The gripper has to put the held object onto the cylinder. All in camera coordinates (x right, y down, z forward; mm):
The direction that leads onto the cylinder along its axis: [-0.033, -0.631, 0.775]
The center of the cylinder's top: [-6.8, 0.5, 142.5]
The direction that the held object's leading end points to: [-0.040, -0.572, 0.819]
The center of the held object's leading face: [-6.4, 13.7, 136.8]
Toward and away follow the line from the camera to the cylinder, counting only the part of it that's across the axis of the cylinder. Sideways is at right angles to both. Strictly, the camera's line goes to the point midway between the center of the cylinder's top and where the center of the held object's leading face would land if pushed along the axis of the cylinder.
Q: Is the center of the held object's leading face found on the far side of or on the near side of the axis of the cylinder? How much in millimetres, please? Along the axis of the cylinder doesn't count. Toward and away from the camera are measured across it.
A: 7 mm to the far side

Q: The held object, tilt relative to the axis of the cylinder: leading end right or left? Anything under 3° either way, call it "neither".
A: neither

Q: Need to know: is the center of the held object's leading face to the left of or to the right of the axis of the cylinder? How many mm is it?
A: 0 mm

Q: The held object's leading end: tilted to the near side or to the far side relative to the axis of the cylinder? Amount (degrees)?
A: 4° to the far side
